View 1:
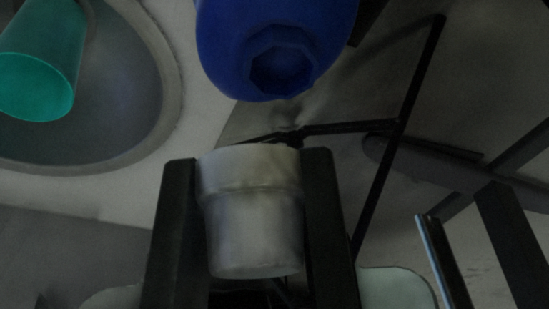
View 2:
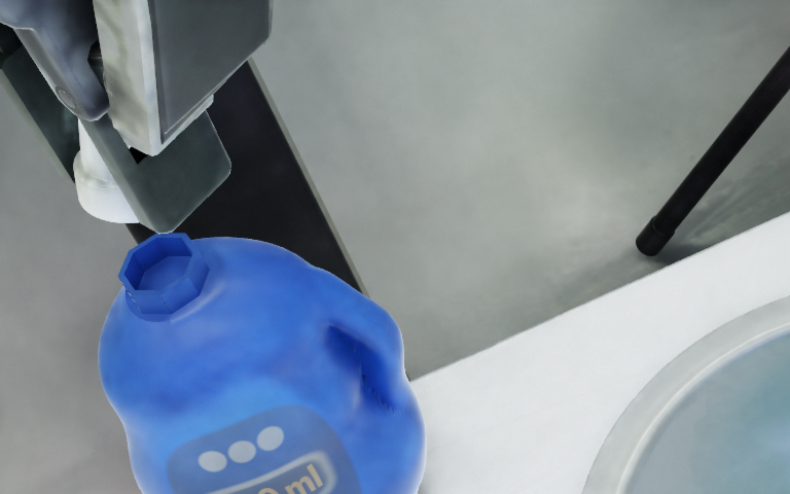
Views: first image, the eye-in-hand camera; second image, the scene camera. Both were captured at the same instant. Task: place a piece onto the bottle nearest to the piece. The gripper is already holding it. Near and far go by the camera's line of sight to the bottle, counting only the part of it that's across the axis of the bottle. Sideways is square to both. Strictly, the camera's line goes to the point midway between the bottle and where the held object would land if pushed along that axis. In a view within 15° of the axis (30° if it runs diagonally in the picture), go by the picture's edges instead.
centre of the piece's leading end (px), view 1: (251, 163)
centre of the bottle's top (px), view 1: (281, 72)
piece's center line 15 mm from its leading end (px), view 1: (254, 231)
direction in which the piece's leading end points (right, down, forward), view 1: [-0.06, -0.94, 0.35]
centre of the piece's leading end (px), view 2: (137, 191)
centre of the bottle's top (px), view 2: (158, 263)
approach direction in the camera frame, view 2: [0.28, 0.64, 0.72]
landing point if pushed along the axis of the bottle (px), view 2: (186, 272)
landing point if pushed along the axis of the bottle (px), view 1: (249, 80)

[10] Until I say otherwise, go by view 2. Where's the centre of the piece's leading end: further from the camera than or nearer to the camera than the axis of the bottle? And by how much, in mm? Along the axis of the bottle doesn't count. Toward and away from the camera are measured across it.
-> 7 mm nearer

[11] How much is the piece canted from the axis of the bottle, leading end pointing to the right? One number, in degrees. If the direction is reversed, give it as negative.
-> -20

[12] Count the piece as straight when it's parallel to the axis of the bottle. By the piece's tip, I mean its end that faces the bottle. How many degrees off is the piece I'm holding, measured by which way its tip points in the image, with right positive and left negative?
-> -20°

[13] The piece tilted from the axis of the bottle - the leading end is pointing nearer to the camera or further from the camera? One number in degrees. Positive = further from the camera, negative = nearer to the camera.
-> -5
